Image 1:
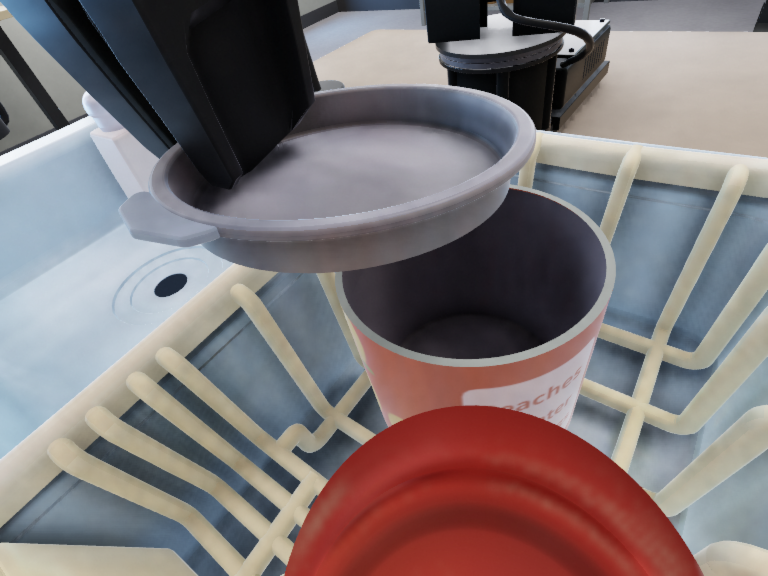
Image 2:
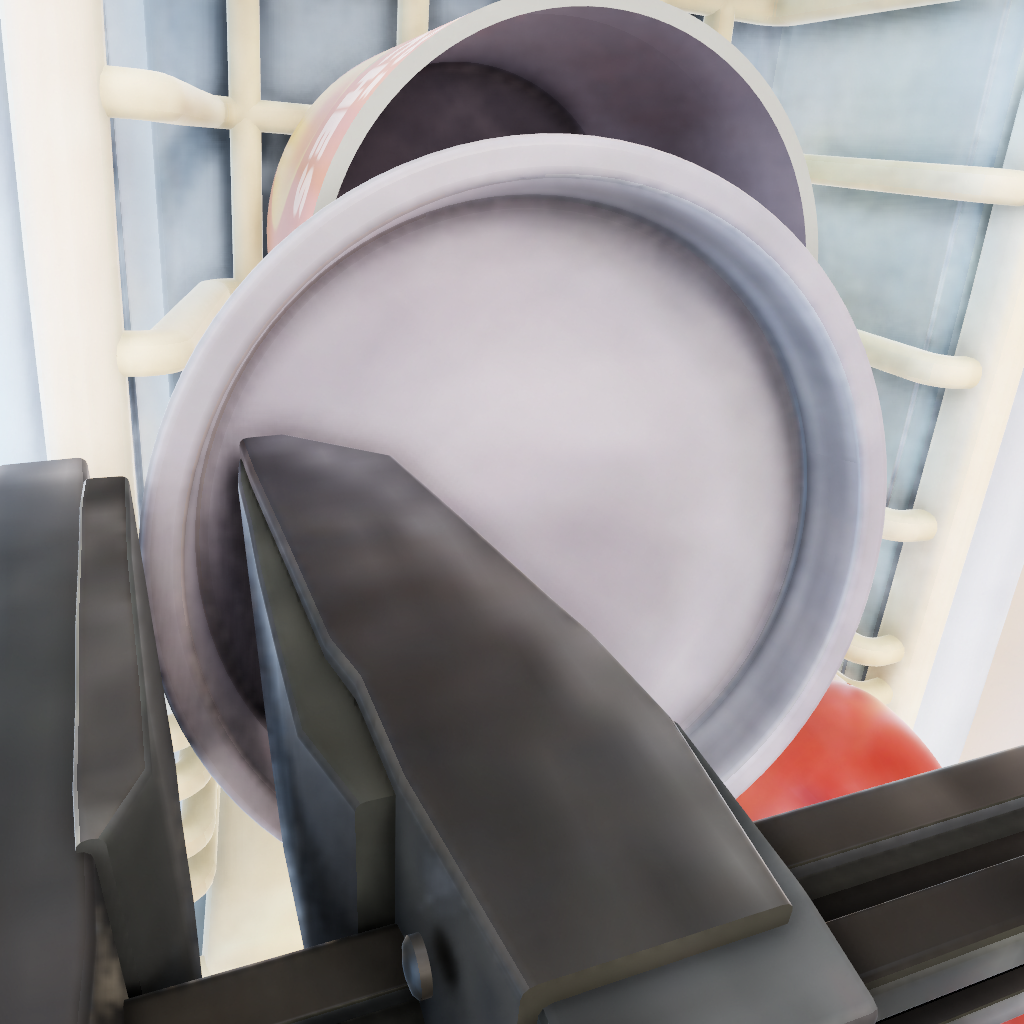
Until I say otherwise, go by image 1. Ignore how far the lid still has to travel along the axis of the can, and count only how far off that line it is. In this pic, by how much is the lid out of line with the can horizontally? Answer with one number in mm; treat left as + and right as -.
+21.8 mm
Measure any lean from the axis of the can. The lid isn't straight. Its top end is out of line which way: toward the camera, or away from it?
away
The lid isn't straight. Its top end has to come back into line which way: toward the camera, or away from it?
toward
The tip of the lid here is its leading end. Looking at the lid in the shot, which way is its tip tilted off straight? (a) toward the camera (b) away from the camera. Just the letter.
a
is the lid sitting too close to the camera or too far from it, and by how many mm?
too close to the camera, 4.1 mm
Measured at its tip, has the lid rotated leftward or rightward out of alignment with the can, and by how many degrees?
Leftward, 4°
